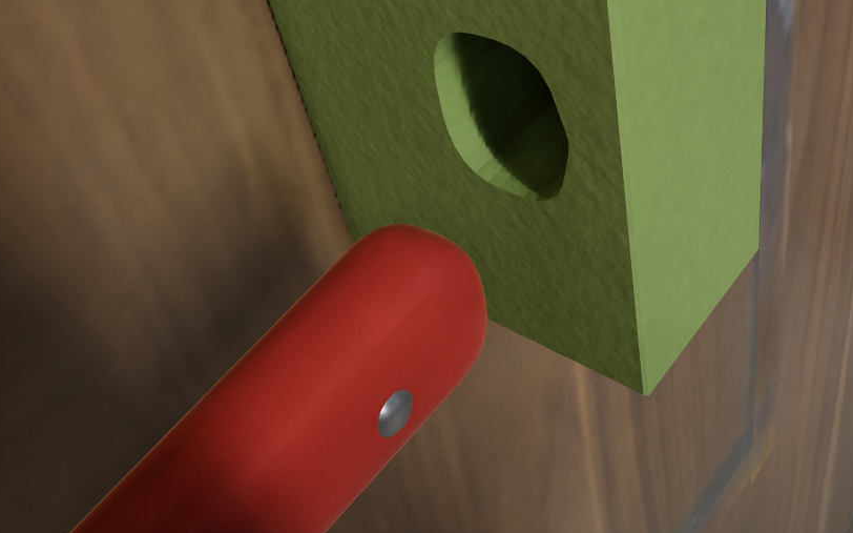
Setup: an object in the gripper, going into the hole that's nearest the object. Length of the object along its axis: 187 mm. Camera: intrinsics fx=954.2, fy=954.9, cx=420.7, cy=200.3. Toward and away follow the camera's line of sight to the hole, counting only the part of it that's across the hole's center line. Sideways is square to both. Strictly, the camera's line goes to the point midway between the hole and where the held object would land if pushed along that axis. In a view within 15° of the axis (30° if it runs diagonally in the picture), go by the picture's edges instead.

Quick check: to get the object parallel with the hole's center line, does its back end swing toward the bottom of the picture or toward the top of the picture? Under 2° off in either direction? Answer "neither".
neither

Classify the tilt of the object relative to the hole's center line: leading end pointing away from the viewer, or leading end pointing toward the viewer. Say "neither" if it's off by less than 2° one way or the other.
neither
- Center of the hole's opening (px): (498, 120)
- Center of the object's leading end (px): (454, 264)
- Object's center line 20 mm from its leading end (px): (310, 417)
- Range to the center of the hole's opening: 9.7 cm
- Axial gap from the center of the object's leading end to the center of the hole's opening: 14 mm
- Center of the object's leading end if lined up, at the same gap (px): (405, 206)
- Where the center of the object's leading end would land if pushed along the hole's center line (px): (542, 174)
